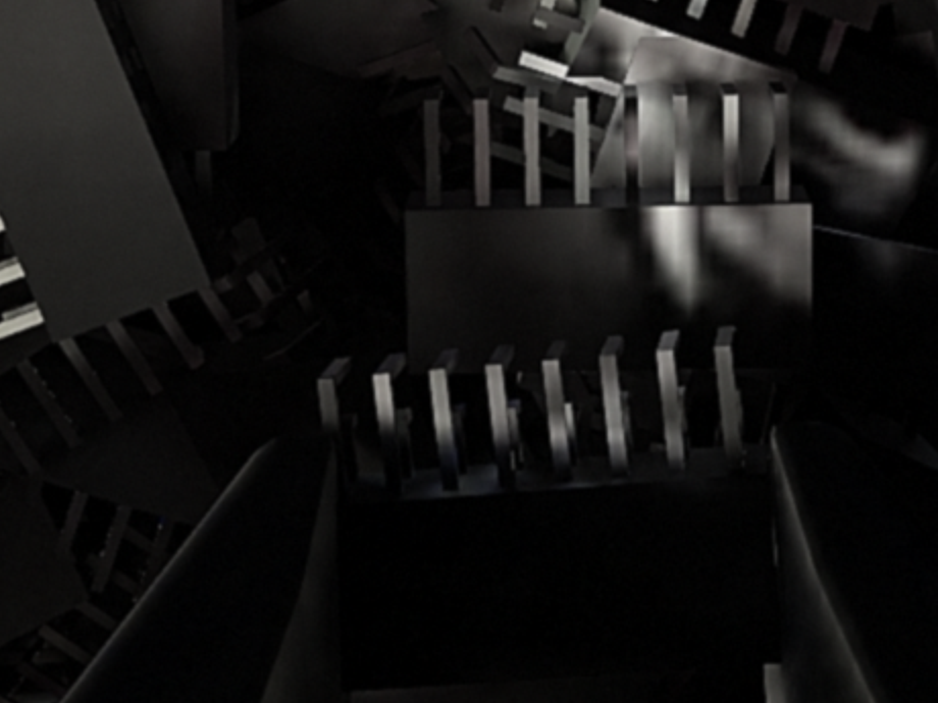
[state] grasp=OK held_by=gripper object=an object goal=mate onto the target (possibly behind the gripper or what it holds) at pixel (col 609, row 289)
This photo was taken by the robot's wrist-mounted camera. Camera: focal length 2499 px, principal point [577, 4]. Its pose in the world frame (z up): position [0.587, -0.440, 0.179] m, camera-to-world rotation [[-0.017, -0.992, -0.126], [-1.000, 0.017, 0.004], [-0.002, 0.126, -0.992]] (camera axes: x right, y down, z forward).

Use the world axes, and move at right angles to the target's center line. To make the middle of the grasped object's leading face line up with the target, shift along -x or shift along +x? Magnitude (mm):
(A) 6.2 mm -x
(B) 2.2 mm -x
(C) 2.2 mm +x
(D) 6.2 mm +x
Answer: D

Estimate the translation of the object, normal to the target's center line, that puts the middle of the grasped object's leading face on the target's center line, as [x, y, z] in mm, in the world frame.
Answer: [6.2, -3.0, 0.0]

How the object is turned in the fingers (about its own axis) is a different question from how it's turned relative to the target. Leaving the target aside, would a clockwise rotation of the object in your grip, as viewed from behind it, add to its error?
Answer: No

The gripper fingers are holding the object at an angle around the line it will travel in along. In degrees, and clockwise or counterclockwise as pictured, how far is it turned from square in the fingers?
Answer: 5 degrees, counterclockwise

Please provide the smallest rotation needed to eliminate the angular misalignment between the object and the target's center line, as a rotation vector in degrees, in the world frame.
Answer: [6, -2, 0]

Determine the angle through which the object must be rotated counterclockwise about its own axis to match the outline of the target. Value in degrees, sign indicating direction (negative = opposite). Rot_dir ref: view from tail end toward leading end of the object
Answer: -5

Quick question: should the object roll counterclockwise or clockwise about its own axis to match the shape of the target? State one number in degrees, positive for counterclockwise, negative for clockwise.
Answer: -5

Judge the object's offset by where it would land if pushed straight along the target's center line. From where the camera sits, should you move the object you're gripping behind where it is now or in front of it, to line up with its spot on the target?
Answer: In front

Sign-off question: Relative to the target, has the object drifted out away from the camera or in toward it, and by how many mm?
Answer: Out away from the camera, 6.3 mm

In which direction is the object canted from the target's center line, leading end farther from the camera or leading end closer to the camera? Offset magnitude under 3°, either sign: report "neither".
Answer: neither

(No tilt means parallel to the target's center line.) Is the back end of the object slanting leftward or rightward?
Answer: It slants leftward.

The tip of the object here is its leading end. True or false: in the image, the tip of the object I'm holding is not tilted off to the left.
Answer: True
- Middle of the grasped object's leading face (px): [549, 491]
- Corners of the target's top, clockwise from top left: [403, 208], [813, 202], [814, 369], [407, 376]
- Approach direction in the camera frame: [0.00, -0.13, 0.99]

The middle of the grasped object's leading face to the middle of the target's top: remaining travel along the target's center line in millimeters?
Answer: Unclear when looking along the axis: about 6 to 20 mm. A look from the side would settle it.
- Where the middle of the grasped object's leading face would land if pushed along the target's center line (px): [553, 409]
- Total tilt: 6°
